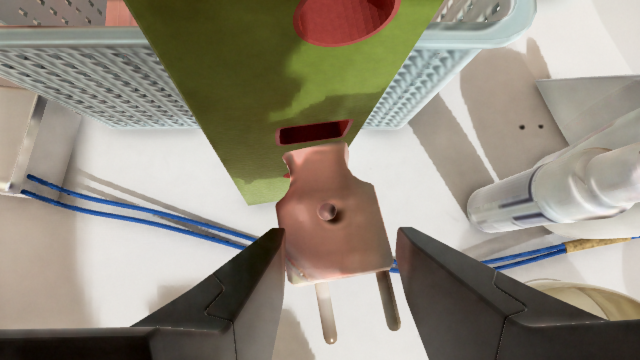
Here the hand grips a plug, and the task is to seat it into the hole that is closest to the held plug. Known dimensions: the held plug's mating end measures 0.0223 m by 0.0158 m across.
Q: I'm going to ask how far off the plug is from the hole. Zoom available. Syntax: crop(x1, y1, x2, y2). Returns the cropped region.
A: crop(200, 60, 500, 360)
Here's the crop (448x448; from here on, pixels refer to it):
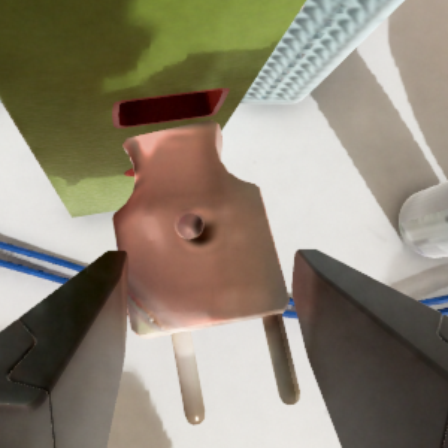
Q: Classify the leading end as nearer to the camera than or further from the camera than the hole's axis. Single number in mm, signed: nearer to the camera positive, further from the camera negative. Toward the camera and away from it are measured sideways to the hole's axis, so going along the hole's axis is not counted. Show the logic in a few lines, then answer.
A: Leading end at [173, 139], hole at [168, 109]
Gap along the axis ≈ 7.4 mm
Pushed straight in, it lands at [168, 108]
Its miss has a component of 0.5 px nearer to the camera
Scale that way ≈ 1.38 px/mm
Offset = 0.5 / 1.38 = 0.4 mm
So: 0.4
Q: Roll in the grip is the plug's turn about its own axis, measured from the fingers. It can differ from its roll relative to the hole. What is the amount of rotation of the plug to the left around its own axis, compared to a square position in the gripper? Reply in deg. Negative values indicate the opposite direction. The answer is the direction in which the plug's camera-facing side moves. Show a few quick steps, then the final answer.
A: Across its leading end, its midline runs from [127, 149] to [220, 128]
Square in the fingers, that would run from [126, 145] to [220, 132]
So it's rolled about 10° to the left
So: 10
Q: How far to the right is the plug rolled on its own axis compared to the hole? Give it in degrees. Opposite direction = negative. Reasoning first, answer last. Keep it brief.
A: Across its leading end, its midline runs from [127, 149] to [220, 128]
Matched to the hole, that would run from [125, 144] to [219, 133]
So it's rolled about 14° to the left
So: -14
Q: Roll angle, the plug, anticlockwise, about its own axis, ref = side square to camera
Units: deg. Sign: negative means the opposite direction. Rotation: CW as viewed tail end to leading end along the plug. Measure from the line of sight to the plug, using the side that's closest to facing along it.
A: 5
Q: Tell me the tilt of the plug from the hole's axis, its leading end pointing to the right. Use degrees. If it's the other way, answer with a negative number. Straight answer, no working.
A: 0
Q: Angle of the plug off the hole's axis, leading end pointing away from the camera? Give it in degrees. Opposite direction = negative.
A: 10
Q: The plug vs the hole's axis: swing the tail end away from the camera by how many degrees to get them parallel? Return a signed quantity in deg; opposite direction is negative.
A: 10
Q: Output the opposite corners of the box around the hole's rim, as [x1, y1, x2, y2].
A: [118, 89, 225, 127]
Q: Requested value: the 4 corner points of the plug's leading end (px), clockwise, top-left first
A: [119, 135], [217, 114], [222, 141], [134, 161]
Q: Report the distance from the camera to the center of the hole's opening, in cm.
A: 12.3 cm
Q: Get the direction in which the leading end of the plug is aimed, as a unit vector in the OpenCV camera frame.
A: [-0.17, -0.92, 0.36]
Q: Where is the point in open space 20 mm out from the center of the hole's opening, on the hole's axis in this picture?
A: [184, 192]
